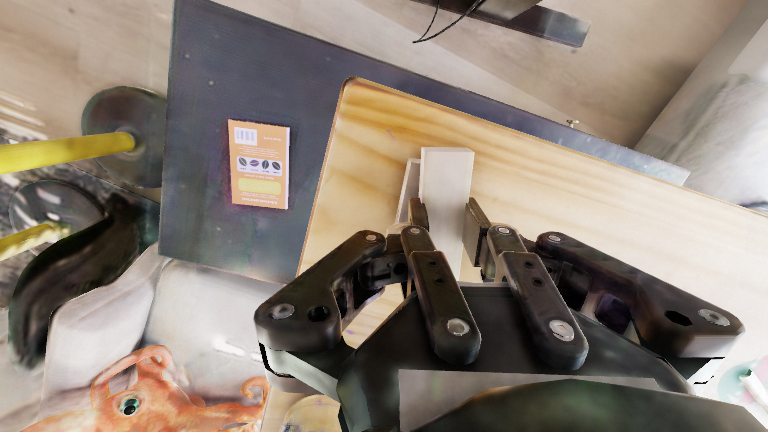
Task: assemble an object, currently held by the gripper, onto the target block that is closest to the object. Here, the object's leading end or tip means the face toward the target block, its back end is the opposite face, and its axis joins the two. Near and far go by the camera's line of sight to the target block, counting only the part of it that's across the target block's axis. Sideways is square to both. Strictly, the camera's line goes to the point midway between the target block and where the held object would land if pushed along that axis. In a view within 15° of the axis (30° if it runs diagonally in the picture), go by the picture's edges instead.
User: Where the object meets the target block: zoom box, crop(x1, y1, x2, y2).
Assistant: crop(330, 100, 610, 380)
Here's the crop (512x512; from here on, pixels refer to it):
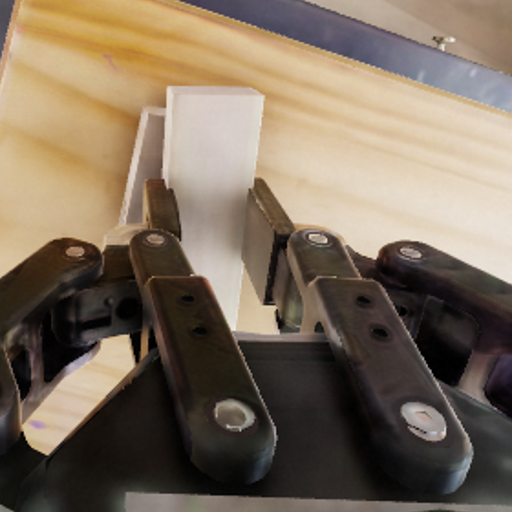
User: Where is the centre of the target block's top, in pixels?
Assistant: (161, 233)
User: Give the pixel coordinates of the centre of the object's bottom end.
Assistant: (198, 206)
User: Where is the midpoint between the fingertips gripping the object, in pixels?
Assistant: (201, 205)
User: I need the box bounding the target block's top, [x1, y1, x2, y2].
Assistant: [102, 112, 228, 337]
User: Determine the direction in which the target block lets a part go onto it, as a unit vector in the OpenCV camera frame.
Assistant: [-0.02, -0.36, 0.93]
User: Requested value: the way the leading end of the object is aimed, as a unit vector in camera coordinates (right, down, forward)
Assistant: [0.01, -0.36, 0.93]
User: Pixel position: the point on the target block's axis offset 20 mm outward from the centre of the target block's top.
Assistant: (169, 260)
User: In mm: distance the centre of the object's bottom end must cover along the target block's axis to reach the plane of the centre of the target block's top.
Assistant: 1 mm
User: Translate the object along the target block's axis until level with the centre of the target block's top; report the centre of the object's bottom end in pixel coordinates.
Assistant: (198, 204)
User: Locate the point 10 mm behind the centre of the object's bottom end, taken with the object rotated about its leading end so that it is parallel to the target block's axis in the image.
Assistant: (205, 218)
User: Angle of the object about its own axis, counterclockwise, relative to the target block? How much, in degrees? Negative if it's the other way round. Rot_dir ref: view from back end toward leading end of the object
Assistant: 9
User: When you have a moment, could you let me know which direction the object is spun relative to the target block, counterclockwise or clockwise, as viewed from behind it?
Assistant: Counterclockwise
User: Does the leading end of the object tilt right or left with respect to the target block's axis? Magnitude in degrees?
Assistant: 2° right
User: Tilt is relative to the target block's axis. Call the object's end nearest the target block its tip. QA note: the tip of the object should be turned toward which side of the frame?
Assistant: Left
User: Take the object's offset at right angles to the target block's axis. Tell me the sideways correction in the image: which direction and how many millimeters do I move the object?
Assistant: Left, 14 mm
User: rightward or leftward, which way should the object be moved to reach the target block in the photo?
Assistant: leftward
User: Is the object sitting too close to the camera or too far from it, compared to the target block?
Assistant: Too close
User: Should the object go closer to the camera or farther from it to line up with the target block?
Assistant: Farther
